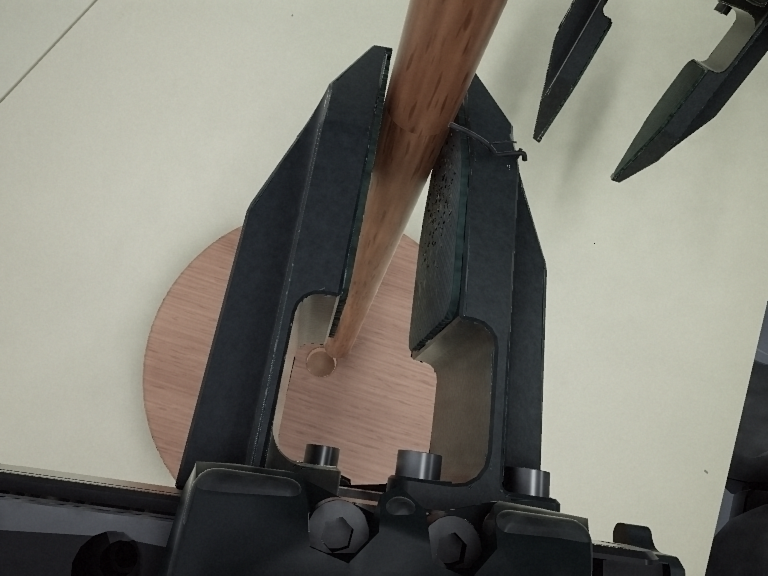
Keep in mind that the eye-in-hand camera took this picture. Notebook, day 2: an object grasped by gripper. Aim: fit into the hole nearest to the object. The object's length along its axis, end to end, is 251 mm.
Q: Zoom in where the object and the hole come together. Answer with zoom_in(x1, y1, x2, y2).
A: zoom_in(270, 280, 390, 400)
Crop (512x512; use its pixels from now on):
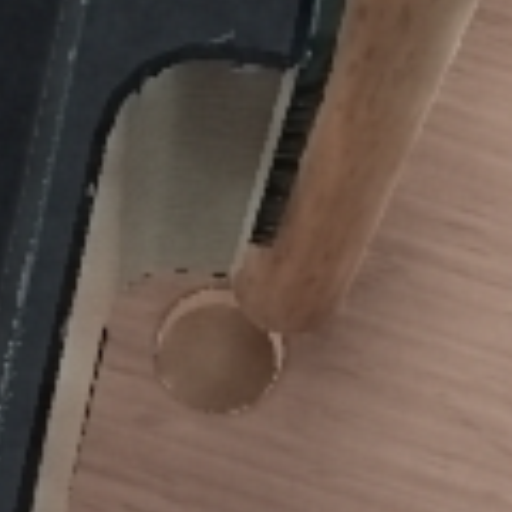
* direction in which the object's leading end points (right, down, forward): [-0.17, 0.36, 0.92]
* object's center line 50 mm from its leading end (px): (345, 117)
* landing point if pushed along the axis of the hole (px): (287, 281)
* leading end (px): (288, 279)
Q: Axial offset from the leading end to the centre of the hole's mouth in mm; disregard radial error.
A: Can't tell exactly when looking along the axis: probably 0 to 8 mm. A look from the side would settle it.
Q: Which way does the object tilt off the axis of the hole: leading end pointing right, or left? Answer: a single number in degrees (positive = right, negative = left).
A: -1
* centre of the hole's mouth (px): (220, 348)
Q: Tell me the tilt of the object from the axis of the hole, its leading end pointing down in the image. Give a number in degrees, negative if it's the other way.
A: +4
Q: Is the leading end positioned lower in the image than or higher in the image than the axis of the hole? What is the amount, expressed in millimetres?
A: higher, 7.0 mm
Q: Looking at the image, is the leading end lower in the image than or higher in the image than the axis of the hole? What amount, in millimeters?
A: higher, 7.0 mm
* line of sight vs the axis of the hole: 9°
